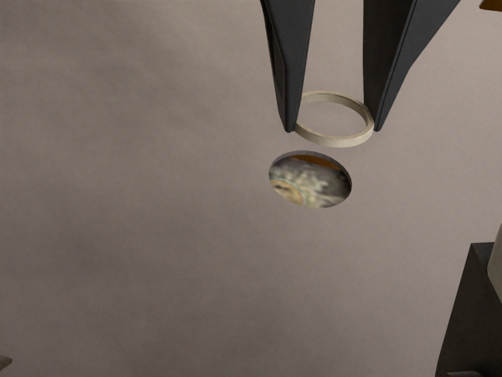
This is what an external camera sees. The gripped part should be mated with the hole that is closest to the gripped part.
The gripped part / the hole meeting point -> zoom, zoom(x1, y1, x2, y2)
zoom(220, 60, 460, 300)
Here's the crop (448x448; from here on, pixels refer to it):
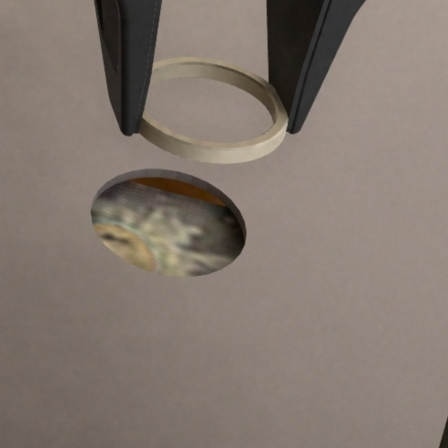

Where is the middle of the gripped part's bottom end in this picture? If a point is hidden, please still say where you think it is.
[205, 116]

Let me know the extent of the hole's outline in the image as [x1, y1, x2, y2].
[91, 169, 245, 277]

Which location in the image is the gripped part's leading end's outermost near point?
[193, 161]

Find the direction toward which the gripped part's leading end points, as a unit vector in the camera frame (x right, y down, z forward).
[-0.14, 0.80, 0.59]

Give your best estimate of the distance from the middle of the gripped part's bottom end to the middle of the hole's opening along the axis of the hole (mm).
29.4 mm

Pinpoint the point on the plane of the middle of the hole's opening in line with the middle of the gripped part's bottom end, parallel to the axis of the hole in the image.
[175, 231]

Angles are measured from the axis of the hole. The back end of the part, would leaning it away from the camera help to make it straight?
No

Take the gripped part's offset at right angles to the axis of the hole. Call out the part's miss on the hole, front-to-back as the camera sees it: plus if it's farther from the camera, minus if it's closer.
-2.2 mm

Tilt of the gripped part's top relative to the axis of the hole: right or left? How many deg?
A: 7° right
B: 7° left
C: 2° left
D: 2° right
C
